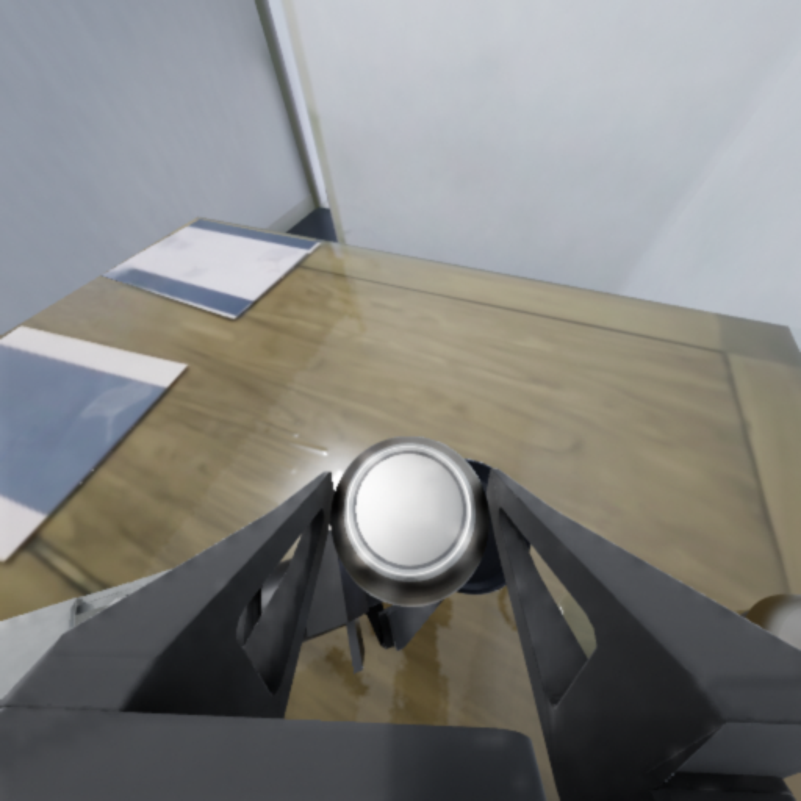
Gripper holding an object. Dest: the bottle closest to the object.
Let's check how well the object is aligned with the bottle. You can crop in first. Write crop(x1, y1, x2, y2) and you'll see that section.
crop(210, 250, 660, 700)
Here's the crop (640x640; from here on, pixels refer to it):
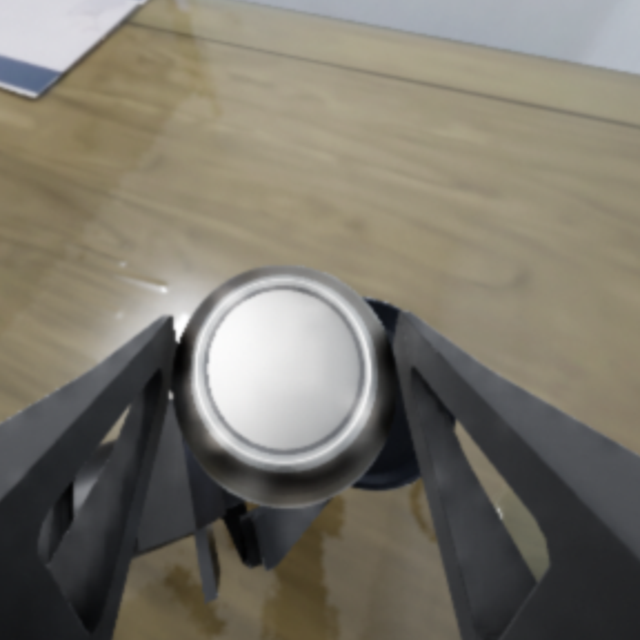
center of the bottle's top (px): (363, 381)
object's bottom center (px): (283, 371)
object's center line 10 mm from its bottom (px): (283, 362)
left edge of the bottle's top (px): (274, 382)
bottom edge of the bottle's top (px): (377, 492)
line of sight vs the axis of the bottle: 13 degrees
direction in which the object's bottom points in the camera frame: [0.04, 0.56, 0.83]
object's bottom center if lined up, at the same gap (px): (373, 369)
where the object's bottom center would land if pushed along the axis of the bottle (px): (285, 382)

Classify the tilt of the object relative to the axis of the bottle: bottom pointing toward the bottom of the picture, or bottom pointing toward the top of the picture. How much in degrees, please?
down, 1 degree

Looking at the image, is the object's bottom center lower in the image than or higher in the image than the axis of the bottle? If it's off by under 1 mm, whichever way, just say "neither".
neither

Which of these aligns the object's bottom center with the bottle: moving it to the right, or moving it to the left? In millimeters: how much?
right, 26.1 mm

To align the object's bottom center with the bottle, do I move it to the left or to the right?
right
